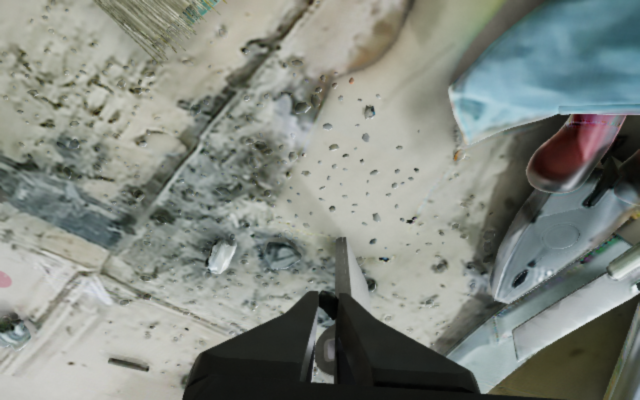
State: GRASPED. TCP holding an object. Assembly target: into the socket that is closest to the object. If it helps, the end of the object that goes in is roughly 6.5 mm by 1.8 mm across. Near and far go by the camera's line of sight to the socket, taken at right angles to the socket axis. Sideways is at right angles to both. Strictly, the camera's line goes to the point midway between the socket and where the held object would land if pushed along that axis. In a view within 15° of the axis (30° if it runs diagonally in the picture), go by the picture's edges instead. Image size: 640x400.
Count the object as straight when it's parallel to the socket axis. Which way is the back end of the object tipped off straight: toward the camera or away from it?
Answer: The back end is tipped away from the camera.
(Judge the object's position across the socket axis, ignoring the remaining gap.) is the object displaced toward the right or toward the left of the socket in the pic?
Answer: toward the right
